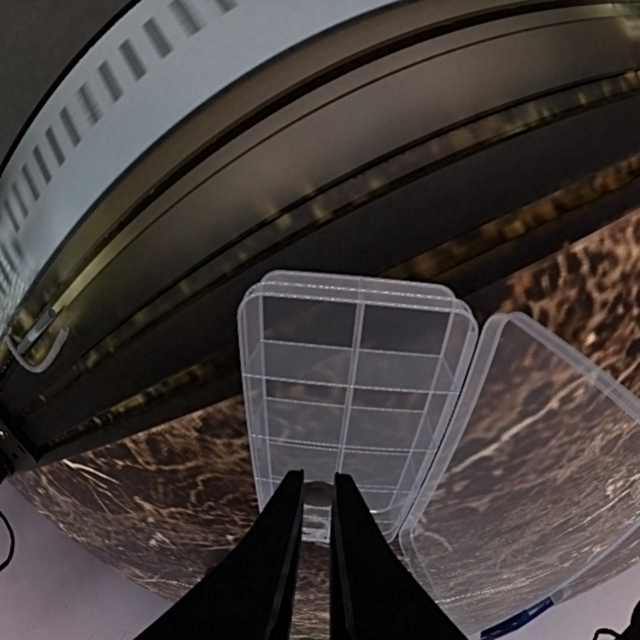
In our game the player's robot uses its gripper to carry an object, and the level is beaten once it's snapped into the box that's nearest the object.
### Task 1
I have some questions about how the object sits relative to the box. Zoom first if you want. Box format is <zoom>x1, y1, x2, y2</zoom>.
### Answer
<zoom>170, 340, 450, 620</zoom>
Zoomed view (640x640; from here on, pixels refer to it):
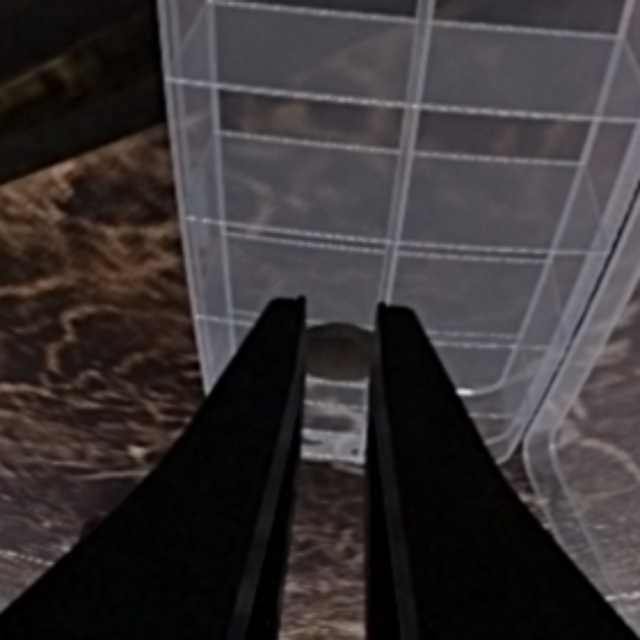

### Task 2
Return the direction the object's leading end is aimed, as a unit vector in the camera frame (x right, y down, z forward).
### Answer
[0.07, -0.44, 0.89]

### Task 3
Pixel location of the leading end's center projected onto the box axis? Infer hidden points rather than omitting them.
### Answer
[276, 341]

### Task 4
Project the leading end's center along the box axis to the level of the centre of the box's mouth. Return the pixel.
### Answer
[347, 281]

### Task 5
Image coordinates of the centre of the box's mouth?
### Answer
[287, 284]

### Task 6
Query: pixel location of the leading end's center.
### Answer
[340, 339]

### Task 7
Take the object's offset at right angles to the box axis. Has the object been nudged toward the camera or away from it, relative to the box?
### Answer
Toward it

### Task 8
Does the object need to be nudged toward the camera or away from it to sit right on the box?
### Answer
Away from it

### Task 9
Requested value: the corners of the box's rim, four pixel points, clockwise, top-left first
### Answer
[185, 218], [394, 244], [379, 338], [197, 315]

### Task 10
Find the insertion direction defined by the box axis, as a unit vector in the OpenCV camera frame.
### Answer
[0.09, -0.43, 0.90]

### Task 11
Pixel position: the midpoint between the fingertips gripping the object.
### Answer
[339, 330]

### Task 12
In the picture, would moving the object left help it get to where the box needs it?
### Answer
Yes

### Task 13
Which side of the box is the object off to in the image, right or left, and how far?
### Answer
Right, 8.7 mm

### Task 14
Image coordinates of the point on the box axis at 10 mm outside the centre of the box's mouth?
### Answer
[277, 336]
